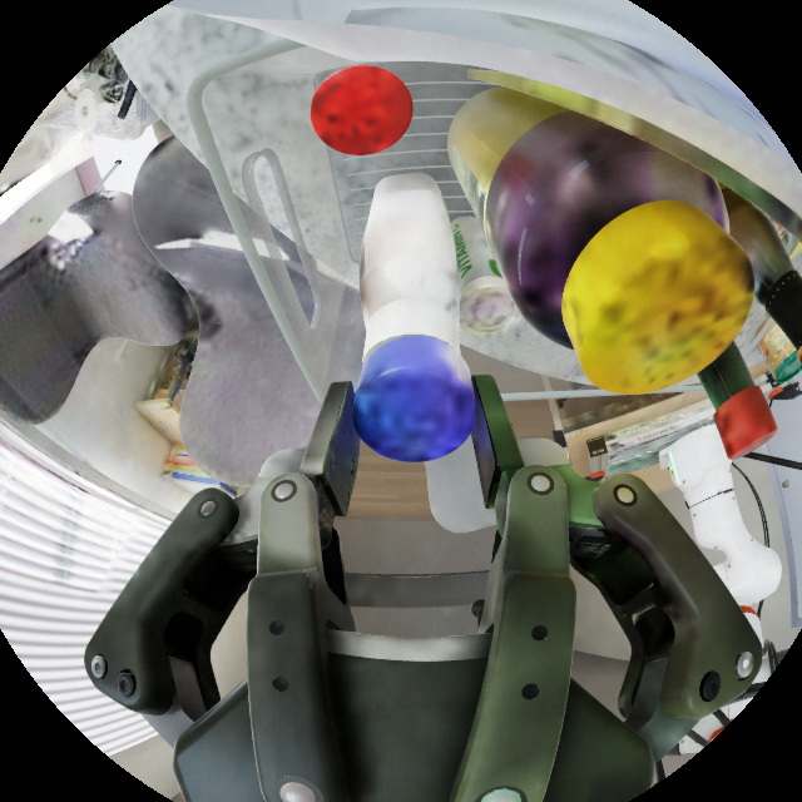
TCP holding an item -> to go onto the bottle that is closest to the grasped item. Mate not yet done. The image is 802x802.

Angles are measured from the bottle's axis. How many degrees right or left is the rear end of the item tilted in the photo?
2° left.
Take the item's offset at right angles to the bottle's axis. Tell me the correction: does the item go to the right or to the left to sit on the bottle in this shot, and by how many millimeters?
To the left, 0.8 millimeters
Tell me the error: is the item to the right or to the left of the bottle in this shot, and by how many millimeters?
To the right, 0.8 millimeters
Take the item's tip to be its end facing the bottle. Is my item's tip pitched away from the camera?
Yes.
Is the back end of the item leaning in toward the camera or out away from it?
toward
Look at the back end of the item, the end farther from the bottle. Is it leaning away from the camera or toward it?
Toward it
